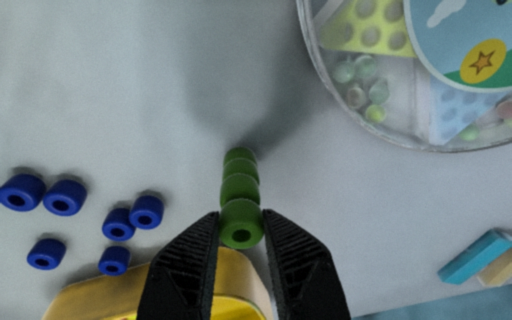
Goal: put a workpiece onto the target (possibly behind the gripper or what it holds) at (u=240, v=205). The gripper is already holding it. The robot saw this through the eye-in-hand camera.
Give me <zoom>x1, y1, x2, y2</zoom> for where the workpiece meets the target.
<zoom>180, 140, 280, 240</zoom>
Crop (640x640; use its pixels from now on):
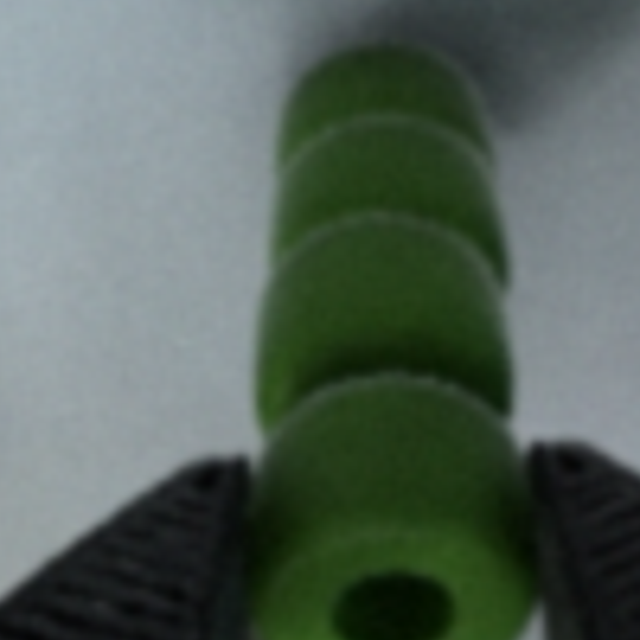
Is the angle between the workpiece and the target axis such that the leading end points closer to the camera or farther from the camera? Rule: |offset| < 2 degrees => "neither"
neither
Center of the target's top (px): (387, 421)
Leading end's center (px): (389, 464)
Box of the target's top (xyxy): [261, 327, 511, 507]
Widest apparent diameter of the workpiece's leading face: 261 px
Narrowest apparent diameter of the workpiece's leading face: 183 px
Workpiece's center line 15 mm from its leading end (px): (393, 580)
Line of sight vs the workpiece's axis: 46 degrees
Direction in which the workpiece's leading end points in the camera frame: [-0.07, -0.58, 0.81]
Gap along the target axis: 6 mm
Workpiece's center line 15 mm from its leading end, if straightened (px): (396, 580)
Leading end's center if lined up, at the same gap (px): (389, 465)
